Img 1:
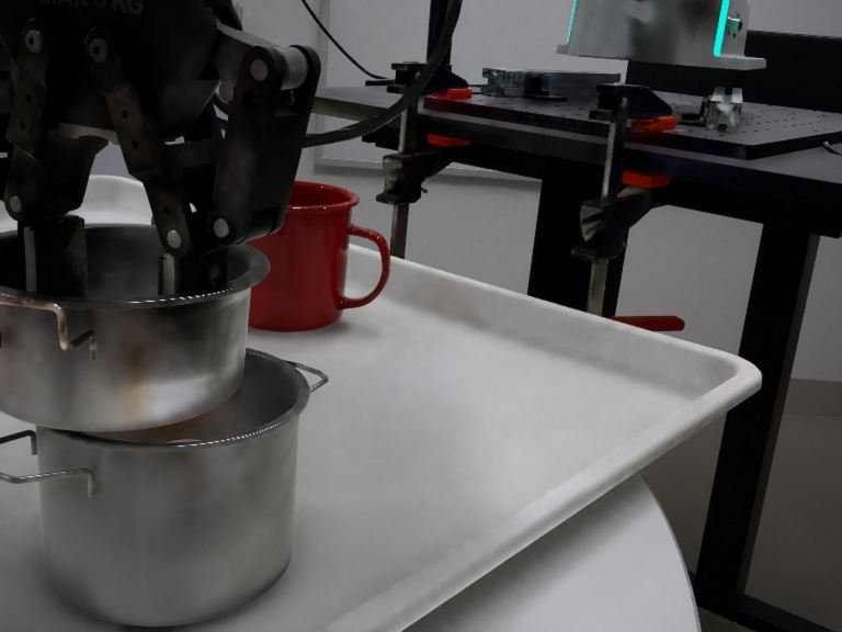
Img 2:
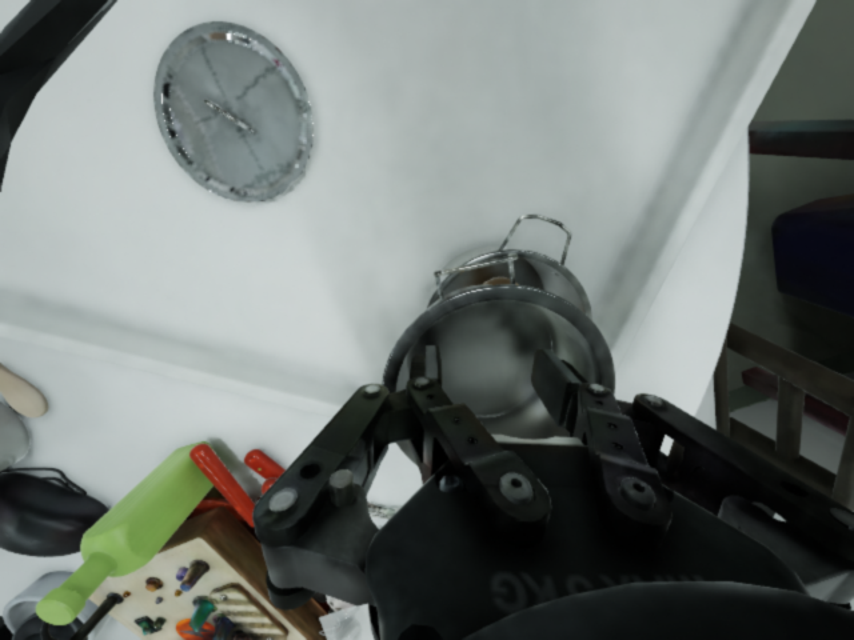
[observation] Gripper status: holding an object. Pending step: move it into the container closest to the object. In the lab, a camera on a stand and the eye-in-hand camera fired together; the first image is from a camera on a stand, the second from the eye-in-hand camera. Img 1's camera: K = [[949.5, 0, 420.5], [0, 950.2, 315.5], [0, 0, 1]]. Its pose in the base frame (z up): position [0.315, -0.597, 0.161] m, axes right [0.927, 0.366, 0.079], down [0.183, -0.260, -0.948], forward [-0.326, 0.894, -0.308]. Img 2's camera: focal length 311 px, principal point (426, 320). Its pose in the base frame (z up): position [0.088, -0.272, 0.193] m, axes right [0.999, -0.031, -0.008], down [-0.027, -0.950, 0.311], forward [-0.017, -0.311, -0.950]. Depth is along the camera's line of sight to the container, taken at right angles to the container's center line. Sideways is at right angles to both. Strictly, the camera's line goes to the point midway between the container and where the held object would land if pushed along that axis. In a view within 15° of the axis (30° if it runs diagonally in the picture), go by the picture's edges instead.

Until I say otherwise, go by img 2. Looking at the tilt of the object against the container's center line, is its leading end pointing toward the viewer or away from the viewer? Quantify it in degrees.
0°
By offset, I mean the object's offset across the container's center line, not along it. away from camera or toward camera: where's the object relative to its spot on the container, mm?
away from camera, 4.0 mm
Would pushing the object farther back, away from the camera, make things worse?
Yes
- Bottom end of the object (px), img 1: (116, 383)
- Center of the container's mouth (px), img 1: (172, 385)
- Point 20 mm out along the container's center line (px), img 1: (172, 332)
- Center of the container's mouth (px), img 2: (506, 336)
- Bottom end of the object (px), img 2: (481, 356)
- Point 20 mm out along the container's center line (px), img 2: (516, 350)
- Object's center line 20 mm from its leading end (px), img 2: (487, 373)
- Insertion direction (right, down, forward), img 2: [0.01, -0.31, 0.95]
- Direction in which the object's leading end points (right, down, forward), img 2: [0.01, -0.30, 0.95]
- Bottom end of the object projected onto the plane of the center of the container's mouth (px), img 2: (480, 355)
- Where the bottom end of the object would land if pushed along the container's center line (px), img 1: (116, 388)
